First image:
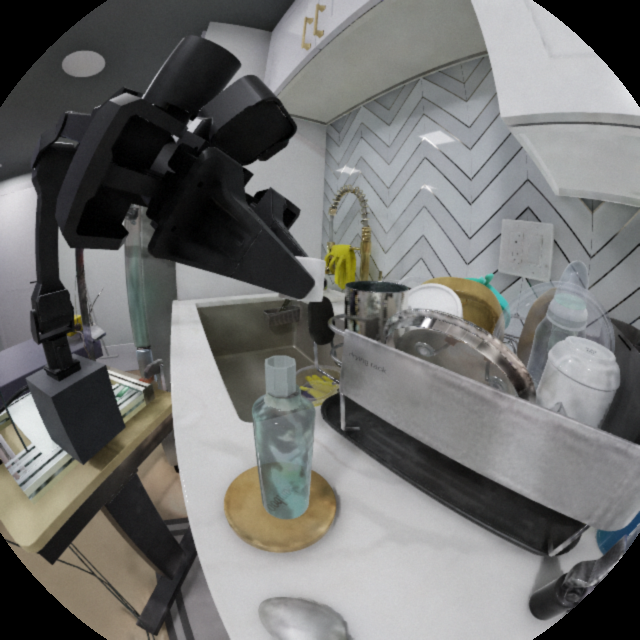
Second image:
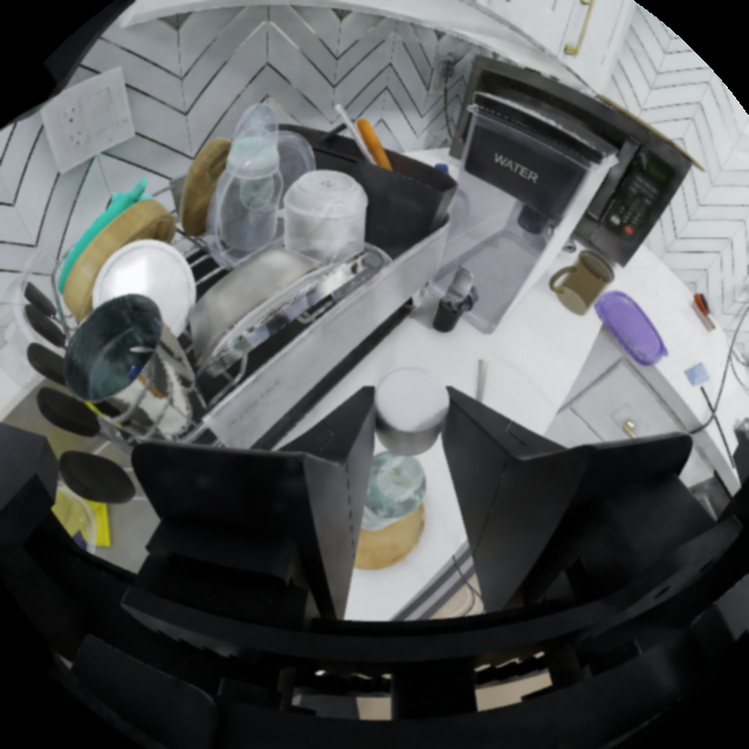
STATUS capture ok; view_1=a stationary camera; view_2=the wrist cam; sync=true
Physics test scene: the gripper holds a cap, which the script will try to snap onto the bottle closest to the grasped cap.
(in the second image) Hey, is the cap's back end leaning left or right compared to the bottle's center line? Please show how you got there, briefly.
Leading end at (407, 425)
20 mm back along its center line: (411, 398)
If it were straight, that would be at (422, 400)
The difference has a component of 9.8 px left
At about 3.27 px/mm, that's 9.8 / 3.27 = 3.0 mm
Its back end leans asin(3.0 / 20) = 9° that way, so its leading end points right
So: Left
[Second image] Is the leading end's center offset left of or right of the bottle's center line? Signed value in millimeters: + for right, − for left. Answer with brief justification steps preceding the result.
Leading end at (407, 425), bottle at (405, 472)
Gap along the axis ≈ 34.4 mm
Pushed straight on, it lands at (391, 453)
Its miss has a component of 14.0 px left
Scale that way ≈ 2.19 px/mm
Offset = 14.0 / 2.19 = 6.4 mm
So: -6.4
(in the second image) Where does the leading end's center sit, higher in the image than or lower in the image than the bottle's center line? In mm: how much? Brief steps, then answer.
Leading end at (407, 425), bottle at (405, 472)
Gap along the axis ≈ 34.4 mm
Pushed straight on, it lands at (391, 453)
Its miss has a component of 18.6 px up in the image
Scale that way ≈ 2.13 px/mm
Offset = 18.6 / 2.13 = 8.7 mm
So: 8.7 mm higher
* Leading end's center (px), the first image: (300, 299)
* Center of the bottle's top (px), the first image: (280, 361)
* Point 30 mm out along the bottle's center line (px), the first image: (279, 308)
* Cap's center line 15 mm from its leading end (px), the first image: (303, 270)
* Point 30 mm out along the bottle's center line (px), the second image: (423, 453)
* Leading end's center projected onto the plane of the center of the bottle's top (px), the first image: (298, 359)
